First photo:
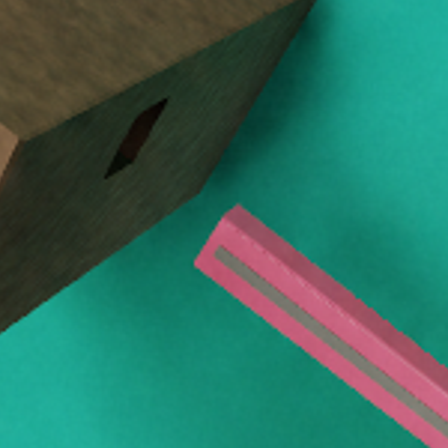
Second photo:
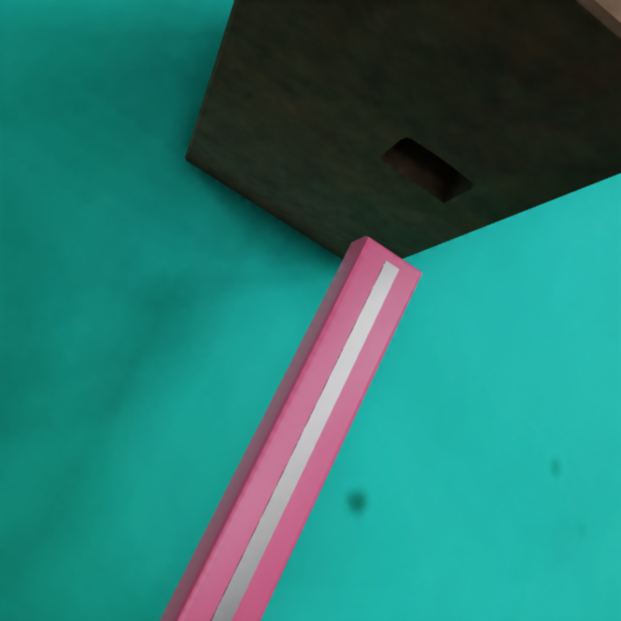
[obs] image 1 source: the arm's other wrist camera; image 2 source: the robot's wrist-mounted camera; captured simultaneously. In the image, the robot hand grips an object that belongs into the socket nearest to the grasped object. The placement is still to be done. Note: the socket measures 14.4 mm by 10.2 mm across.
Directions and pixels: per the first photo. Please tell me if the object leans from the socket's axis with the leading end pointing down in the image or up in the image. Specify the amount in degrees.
down, 1 deg
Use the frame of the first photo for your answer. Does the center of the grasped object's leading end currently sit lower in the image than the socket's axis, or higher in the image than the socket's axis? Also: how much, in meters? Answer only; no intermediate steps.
lower, 0.0039 m
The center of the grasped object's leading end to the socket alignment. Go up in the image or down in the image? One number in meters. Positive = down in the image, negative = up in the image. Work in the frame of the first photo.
-0.0039
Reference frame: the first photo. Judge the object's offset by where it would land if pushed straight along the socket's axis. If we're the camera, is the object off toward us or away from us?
toward us
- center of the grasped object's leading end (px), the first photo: x=214, y=234
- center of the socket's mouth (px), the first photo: x=135, y=139
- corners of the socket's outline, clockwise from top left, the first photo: x=137, y=114, x=170, y=95, x=133, y=162, x=99, y=183
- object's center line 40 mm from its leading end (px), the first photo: x=418, y=393
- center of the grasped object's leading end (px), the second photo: x=387, y=256
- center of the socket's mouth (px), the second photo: x=426, y=171
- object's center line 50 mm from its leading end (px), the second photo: x=228, y=584
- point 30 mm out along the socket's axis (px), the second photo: x=349, y=326
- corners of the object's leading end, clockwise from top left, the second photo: x=351, y=242, x=368, y=234, x=425, y=271, x=404, y=277
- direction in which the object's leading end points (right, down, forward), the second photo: [0.44, -0.87, 0.24]
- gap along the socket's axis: 0.0191 m
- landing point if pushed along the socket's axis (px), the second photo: x=437, y=155
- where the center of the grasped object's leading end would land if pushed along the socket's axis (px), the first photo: x=114, y=155
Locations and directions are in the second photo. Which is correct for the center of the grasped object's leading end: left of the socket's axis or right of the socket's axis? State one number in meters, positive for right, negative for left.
+0.0005
